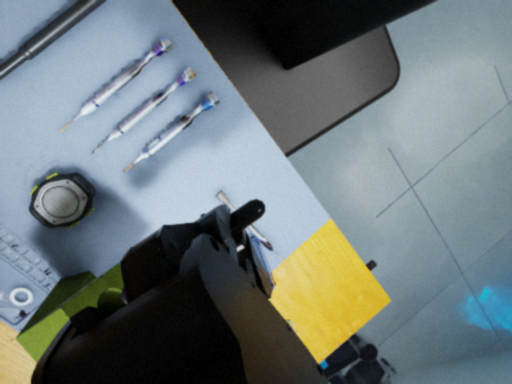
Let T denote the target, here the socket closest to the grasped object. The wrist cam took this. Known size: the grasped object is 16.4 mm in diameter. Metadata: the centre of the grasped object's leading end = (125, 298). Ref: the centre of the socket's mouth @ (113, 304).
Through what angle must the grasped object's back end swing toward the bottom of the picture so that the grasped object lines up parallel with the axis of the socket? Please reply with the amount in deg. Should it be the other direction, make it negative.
3

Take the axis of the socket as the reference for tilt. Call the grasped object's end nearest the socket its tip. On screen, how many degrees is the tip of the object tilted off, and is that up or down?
3°, down

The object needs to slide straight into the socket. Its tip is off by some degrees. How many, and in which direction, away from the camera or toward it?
22 degrees, toward the camera.

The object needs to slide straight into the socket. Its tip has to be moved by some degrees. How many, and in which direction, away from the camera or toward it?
22 degrees, away from the camera.
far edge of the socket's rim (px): (127, 296)
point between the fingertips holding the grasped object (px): (218, 228)
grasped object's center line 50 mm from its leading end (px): (189, 253)
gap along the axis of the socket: 12.4 mm
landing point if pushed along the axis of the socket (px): (113, 305)
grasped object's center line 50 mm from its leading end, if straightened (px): (177, 266)
